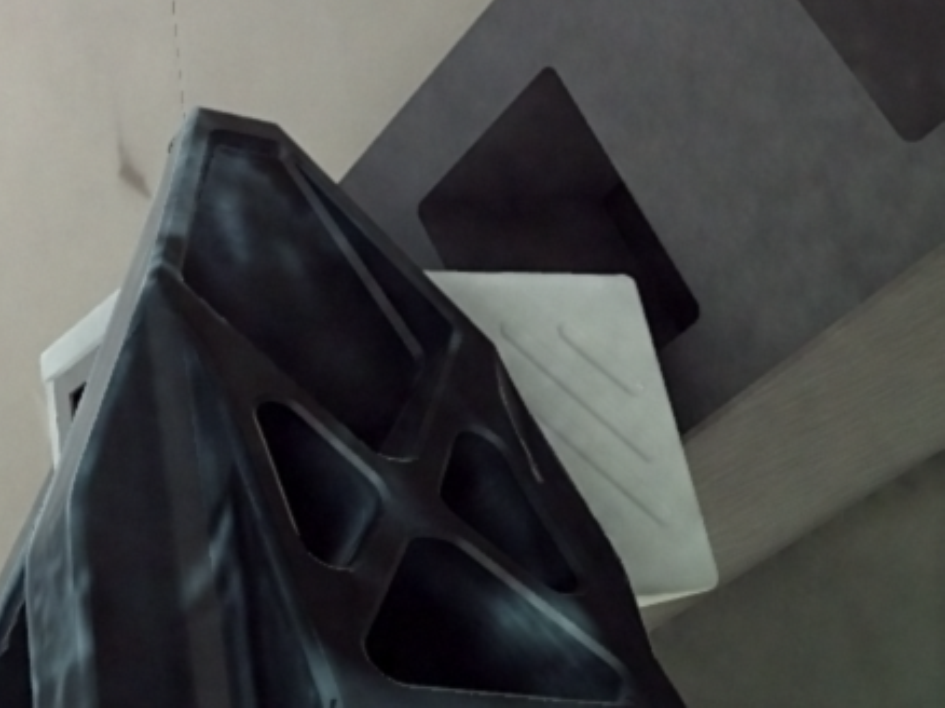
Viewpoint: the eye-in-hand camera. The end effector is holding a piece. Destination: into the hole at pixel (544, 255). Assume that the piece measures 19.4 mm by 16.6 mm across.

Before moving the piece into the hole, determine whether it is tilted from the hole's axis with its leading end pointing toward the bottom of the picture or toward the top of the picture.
Down
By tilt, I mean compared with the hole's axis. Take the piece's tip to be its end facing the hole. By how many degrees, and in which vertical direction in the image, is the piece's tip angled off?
4.8° down
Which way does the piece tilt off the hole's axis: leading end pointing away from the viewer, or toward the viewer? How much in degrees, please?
5.7 degrees toward
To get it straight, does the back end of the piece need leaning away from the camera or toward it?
Toward the camera
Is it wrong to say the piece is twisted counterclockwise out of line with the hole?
Yes
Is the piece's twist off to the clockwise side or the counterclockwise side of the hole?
clockwise
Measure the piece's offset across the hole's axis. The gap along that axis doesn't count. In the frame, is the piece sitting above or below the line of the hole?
Below
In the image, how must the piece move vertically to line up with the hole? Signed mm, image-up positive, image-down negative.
+13.6 mm
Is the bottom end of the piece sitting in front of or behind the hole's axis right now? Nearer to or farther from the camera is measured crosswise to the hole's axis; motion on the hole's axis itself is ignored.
In front
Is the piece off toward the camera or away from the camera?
toward the camera
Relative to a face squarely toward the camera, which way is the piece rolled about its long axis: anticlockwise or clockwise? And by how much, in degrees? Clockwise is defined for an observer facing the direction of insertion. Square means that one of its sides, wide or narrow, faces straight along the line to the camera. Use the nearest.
12.1 degrees anticlockwise
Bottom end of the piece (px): (593, 455)
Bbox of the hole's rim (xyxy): [414, 61, 704, 449]
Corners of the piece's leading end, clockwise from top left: (485, 349), (638, 271), (728, 587), (551, 630)
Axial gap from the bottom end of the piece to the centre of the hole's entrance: 4.0 mm
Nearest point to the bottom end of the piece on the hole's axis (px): (502, 258)
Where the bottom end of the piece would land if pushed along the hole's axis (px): (636, 448)
